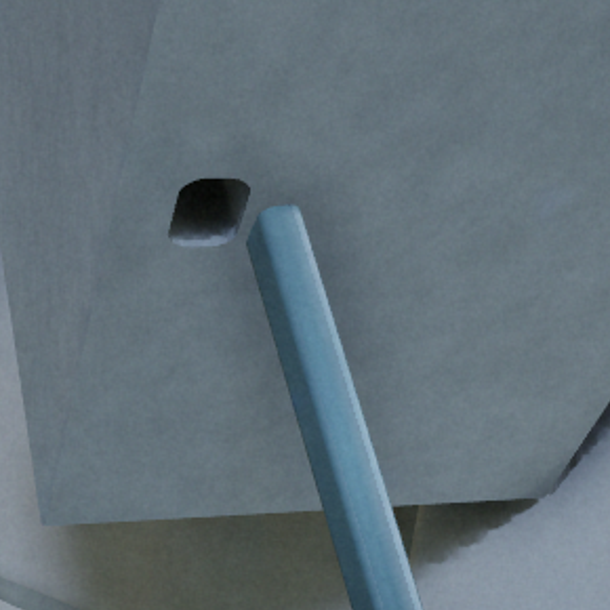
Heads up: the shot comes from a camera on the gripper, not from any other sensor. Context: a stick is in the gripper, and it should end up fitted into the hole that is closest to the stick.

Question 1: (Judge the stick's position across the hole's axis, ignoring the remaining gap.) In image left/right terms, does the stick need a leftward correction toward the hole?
Yes
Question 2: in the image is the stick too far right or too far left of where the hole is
too far right
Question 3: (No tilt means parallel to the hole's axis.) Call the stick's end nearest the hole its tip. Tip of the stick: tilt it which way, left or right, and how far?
2.2° to the right
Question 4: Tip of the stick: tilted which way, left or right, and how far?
2.2° to the left
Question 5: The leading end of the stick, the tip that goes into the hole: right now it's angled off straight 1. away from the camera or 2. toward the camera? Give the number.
2
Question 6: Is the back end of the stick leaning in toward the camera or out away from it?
away
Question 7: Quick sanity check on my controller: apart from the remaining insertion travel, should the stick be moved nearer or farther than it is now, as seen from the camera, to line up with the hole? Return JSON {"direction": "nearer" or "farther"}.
{"direction": "farther"}
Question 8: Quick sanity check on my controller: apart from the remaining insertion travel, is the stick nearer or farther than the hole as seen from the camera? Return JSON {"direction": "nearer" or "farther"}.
{"direction": "nearer"}
